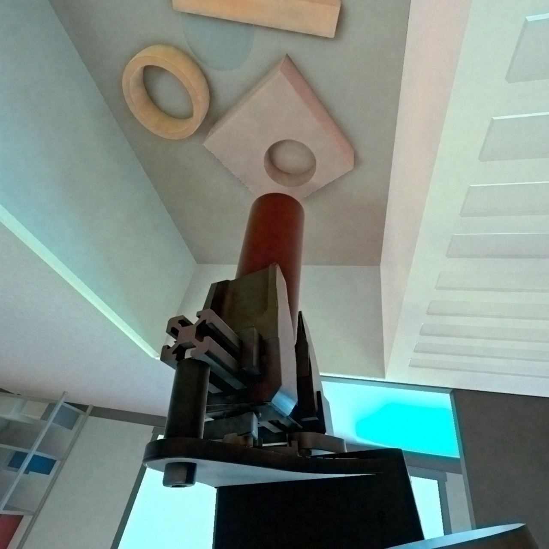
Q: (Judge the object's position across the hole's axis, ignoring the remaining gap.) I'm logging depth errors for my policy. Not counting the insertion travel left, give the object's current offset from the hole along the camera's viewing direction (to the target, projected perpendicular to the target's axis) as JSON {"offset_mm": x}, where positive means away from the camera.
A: {"offset_mm": 7.0}
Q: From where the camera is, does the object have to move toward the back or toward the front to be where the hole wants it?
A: front
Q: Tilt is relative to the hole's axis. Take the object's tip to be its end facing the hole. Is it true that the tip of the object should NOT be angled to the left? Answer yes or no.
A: yes
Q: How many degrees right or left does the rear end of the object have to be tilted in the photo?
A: 4° left.
